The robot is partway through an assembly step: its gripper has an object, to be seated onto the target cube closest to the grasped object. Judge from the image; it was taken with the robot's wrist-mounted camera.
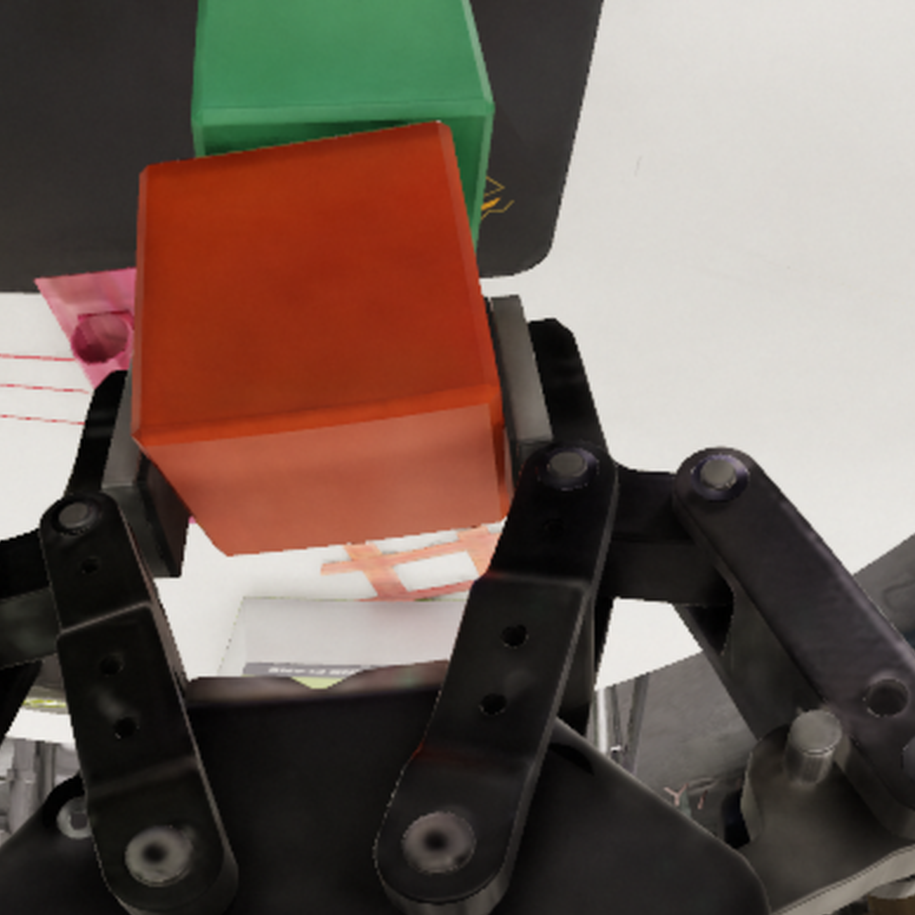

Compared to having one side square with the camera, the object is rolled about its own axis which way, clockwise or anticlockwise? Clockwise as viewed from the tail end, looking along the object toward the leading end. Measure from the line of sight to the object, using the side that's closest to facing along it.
anticlockwise
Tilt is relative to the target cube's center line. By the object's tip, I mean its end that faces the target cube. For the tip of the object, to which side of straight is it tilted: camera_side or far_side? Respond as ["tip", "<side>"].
["tip", "camera_side"]
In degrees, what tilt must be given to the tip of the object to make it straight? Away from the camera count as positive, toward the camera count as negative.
+4.8°
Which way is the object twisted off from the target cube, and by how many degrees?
Counterclockwise, 9.5°
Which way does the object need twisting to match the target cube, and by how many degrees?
Clockwise, 9.5°
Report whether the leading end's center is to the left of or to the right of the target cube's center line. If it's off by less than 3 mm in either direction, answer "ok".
left
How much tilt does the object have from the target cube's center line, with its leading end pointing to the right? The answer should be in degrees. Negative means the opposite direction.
-0.4
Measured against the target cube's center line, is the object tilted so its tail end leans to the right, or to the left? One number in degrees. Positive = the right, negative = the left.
0.4
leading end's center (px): (317, 226)
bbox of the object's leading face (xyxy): [139, 111, 467, 317]
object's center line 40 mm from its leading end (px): (333, 434)
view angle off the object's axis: 54.0°
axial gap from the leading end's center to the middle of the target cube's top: 2.4 mm
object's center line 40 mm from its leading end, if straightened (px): (330, 424)
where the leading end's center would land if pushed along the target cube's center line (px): (316, 216)
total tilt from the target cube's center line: 4.8°
